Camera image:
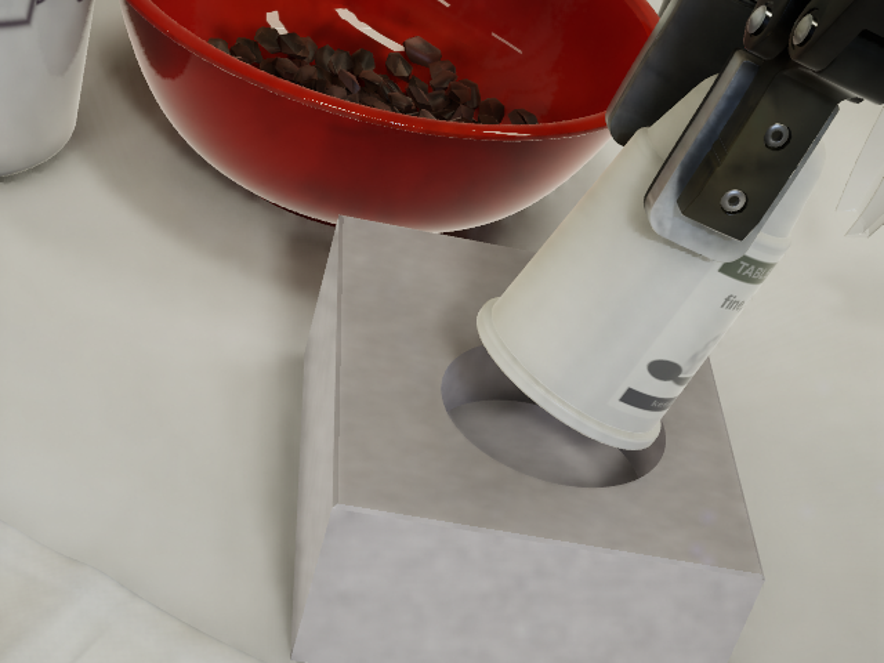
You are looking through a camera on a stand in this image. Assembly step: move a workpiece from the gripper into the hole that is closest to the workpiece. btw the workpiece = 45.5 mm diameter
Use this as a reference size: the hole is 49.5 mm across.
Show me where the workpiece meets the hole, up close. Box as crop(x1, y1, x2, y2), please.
crop(360, 130, 780, 550)
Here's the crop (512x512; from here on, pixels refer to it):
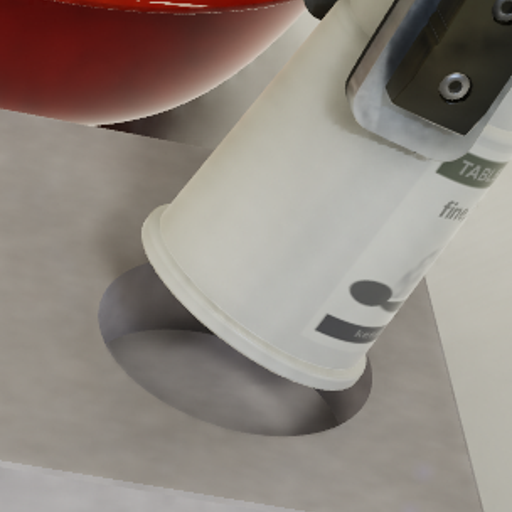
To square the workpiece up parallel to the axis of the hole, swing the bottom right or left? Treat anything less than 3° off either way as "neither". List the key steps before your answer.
Bottom at (249, 301)
30 mm back along its center line: (352, 168)
If it were straight, that would be at (299, 158)
The difference has a component of 54.0 px right
At about 6.03 px/mm, that's 54.0 / 6.03 = 9.0 mm
Its back end leans asin(9.0 / 30) = 17° that way, so its bottom points left
So: right
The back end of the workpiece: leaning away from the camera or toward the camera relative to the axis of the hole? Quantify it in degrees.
away, 12°
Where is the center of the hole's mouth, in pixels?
(236, 343)
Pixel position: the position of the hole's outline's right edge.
(371, 390)
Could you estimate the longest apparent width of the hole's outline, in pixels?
284 px
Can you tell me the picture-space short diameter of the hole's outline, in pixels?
161 px
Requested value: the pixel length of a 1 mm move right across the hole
5.7
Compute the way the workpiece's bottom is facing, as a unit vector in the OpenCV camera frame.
[-0.55, 0.75, 0.36]
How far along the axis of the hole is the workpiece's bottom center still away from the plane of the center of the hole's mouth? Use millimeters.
9.4 mm
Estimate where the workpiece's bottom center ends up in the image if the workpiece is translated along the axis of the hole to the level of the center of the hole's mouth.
(234, 344)
